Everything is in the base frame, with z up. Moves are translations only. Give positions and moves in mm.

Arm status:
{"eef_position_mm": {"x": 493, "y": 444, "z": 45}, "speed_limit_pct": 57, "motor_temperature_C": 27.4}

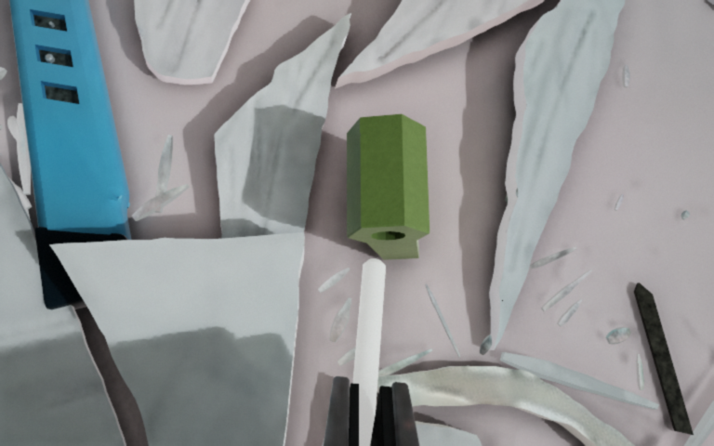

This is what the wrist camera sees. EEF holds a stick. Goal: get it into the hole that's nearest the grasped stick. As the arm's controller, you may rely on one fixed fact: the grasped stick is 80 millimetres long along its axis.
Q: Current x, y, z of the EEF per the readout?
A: {"x": 493, "y": 444, "z": 45}
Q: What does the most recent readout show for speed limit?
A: 57%
